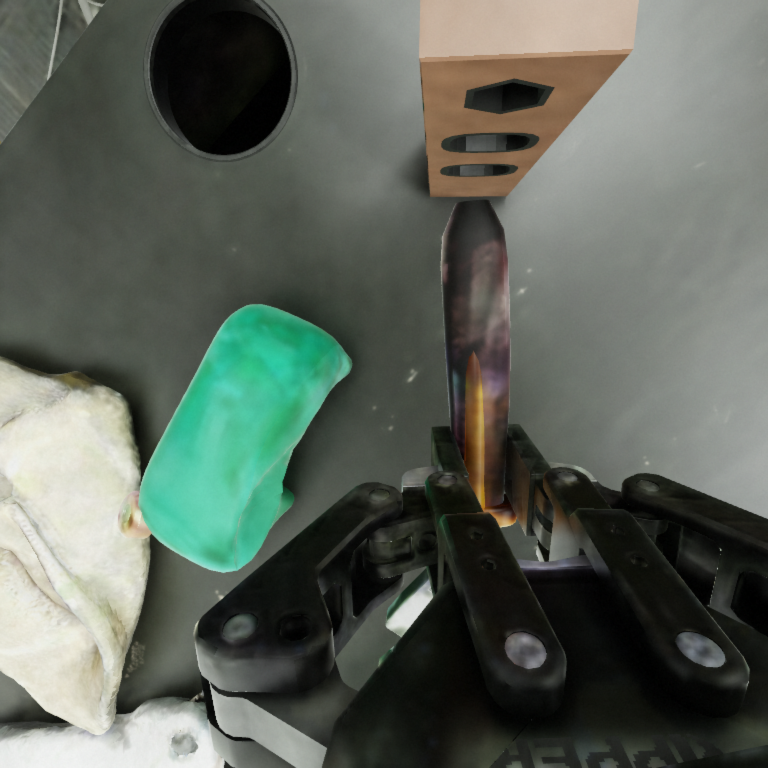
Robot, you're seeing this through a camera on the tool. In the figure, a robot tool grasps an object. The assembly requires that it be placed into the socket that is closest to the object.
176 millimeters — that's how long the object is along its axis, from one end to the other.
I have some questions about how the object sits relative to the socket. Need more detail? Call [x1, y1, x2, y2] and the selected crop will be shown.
[240, 100, 670, 530]
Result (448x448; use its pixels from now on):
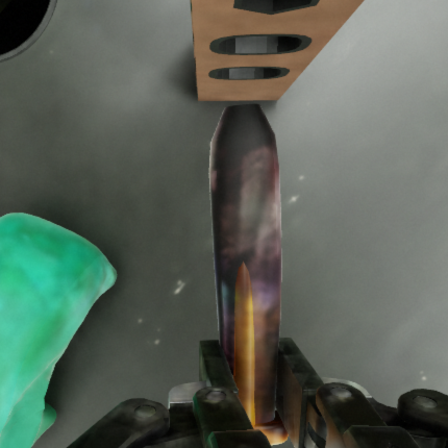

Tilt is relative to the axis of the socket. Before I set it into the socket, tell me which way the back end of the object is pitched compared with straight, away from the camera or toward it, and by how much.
Toward the camera by 3°

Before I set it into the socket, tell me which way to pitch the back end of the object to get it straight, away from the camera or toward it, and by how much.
Away from the camera by 3°

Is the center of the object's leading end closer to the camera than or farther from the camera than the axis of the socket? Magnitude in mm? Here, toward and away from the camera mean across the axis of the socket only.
farther, 3.6 mm

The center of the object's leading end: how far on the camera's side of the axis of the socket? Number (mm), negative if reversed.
-3.6

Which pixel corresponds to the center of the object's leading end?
[242, 106]

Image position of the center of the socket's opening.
[259, 45]

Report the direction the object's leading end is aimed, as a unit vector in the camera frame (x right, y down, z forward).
[-0.03, -0.99, -0.16]

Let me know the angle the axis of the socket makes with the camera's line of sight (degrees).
76°

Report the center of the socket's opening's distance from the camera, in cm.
16.3 cm

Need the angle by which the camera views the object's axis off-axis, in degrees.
78°

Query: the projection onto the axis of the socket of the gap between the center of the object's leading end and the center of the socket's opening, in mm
16.3 mm

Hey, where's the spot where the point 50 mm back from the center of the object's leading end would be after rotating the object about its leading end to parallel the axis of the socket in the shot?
[234, 266]

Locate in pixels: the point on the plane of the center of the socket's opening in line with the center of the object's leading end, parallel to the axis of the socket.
[244, 49]
